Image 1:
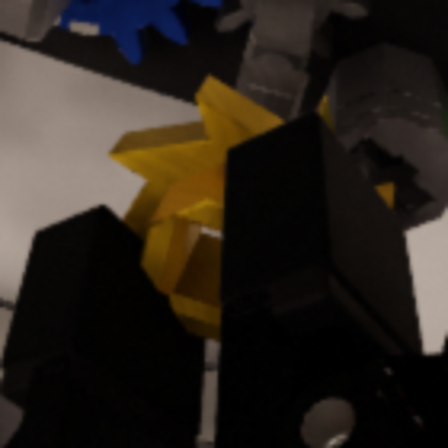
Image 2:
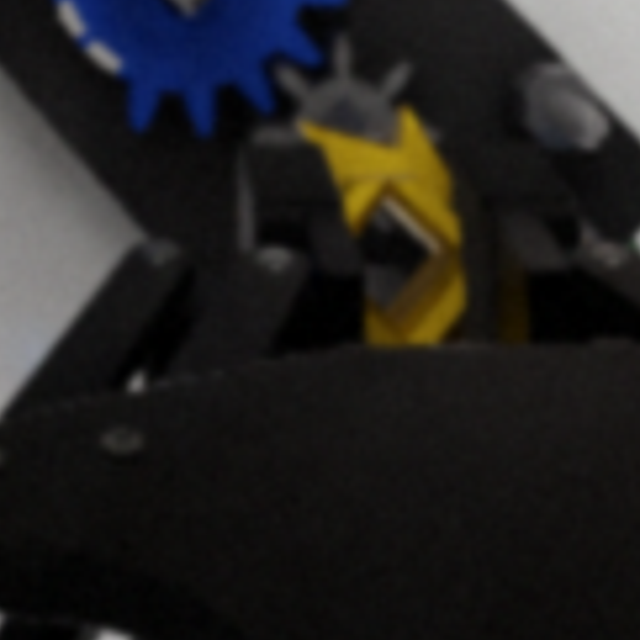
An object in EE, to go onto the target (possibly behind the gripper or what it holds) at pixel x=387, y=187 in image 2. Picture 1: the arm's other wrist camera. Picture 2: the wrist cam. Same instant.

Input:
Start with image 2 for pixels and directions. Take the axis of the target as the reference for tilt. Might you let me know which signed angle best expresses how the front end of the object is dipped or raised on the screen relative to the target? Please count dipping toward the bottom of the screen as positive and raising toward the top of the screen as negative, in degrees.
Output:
+9°
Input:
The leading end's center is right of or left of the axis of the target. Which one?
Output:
Left
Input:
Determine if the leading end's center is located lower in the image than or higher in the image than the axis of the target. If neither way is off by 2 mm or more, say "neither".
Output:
Lower
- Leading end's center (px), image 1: x=250, y=206
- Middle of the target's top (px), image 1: x=264, y=111
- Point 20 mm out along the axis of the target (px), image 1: x=243, y=220
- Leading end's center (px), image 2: x=375, y=252
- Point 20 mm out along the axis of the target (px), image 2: x=418, y=224
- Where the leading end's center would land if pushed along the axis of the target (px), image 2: x=361, y=231
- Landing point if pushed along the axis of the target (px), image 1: x=260, y=152
